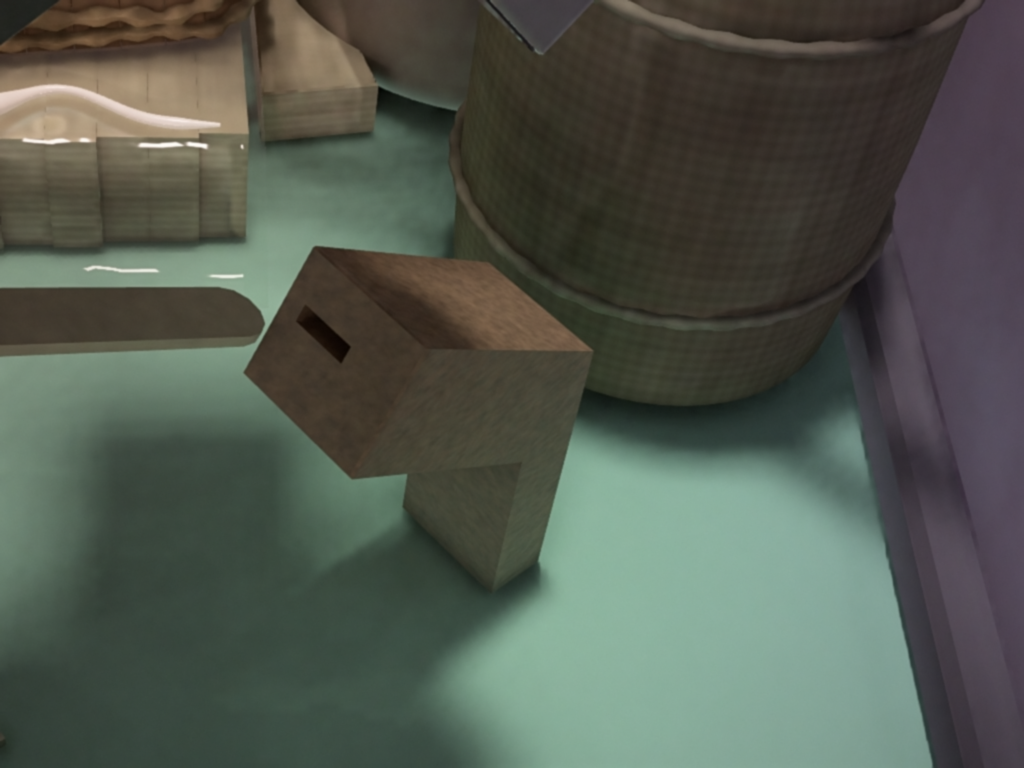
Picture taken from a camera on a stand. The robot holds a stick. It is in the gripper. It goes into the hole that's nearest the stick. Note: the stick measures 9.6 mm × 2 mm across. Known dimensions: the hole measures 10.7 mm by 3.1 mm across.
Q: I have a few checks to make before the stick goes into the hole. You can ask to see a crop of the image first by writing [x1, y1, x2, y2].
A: [0, 60, 470, 530]
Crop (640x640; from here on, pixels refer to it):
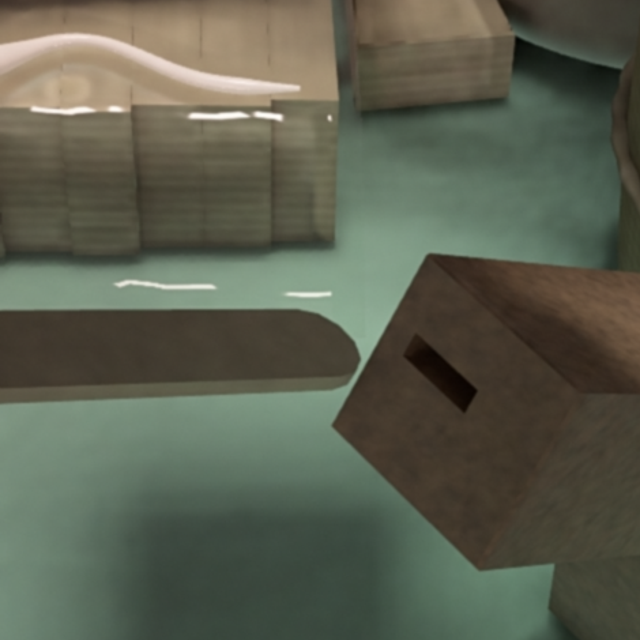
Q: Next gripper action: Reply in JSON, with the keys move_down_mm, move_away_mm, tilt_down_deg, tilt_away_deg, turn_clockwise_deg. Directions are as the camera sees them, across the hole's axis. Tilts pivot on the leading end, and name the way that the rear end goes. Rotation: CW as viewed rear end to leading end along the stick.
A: {"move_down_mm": 2.3, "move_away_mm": -0.7, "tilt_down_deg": -3, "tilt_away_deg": -8, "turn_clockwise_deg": -10}
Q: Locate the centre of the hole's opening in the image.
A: [439, 372]
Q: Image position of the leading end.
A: [350, 348]
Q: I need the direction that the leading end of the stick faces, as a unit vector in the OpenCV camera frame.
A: [0.65, -0.05, 0.76]
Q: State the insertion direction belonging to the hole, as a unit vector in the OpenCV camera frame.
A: [0.53, -0.01, 0.85]
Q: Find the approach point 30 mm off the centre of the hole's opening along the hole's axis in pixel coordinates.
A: [242, 368]
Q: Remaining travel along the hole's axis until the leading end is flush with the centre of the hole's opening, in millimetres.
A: 13.7 mm
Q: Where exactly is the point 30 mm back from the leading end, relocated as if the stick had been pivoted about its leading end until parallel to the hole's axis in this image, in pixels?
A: [130, 340]
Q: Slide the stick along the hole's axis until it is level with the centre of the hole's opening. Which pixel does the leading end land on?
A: [435, 351]
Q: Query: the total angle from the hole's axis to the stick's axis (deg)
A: 8°
